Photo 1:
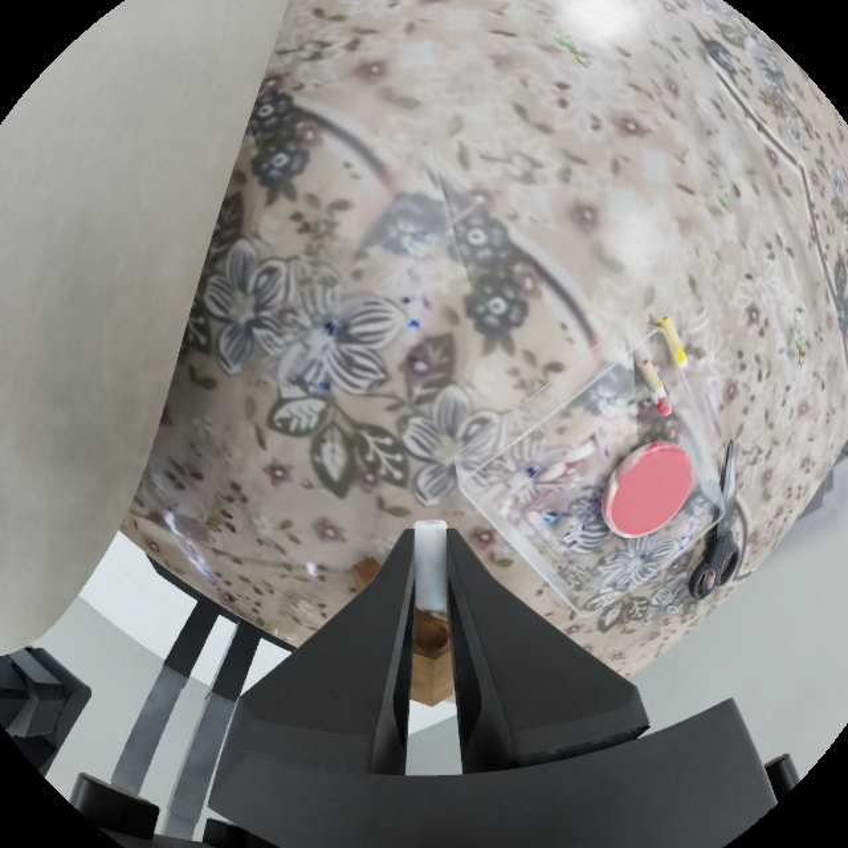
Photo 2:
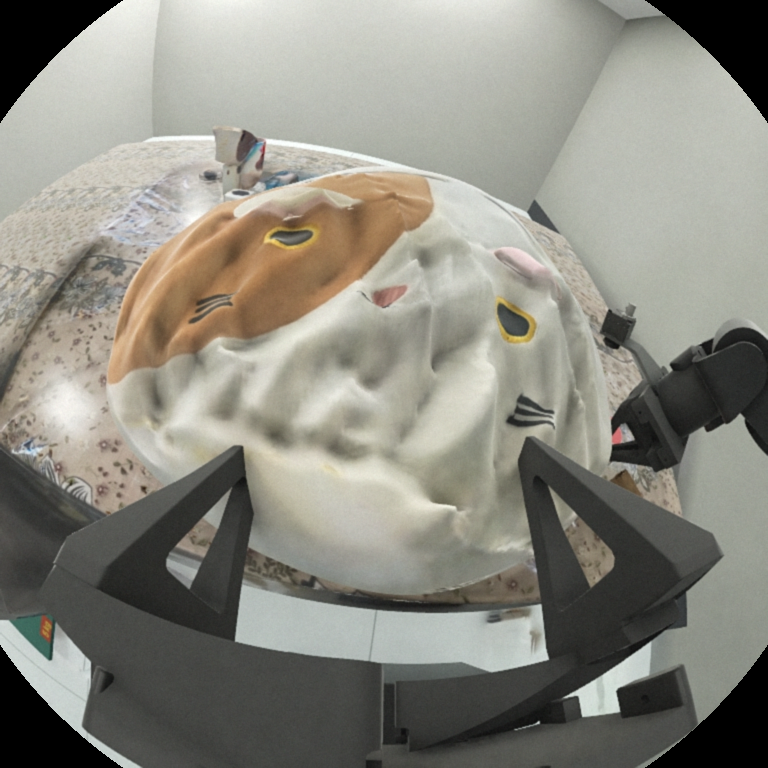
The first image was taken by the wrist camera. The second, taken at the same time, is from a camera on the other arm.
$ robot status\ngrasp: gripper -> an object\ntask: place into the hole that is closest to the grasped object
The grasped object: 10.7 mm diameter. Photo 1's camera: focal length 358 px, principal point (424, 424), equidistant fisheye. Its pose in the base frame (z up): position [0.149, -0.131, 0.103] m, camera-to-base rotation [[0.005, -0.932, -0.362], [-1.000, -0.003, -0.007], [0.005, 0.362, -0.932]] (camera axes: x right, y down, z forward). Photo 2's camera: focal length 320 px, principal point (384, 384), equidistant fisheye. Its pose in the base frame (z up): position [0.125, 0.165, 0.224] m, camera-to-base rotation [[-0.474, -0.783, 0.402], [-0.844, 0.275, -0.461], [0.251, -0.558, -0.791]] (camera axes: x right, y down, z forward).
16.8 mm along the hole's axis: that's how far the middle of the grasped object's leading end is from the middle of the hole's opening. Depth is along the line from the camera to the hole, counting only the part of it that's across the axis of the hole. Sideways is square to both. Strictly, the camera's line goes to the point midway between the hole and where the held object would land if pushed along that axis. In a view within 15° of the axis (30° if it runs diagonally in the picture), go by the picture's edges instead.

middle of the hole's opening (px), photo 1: (431, 636)
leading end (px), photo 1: (431, 606)
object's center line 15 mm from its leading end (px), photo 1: (430, 563)
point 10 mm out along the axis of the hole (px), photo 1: (431, 619)
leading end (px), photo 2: (611, 462)
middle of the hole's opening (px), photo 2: (619, 474)
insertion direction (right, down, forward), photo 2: [0.47, 0.78, -0.40]
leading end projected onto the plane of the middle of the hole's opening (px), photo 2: (619, 474)
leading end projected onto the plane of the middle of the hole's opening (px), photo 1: (430, 635)

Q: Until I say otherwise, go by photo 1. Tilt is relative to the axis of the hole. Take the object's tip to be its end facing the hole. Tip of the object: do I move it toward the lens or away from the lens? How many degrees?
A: Away from the lens, 27°

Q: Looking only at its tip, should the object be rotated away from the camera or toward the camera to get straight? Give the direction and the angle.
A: Away from the camera, 27°

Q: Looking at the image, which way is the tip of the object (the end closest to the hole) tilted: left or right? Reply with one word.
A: right

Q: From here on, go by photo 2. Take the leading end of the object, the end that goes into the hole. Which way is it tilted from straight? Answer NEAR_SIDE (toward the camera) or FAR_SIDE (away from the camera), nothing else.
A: NEAR_SIDE

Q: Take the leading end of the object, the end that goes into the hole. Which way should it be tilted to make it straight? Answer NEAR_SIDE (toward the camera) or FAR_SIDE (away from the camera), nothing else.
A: FAR_SIDE
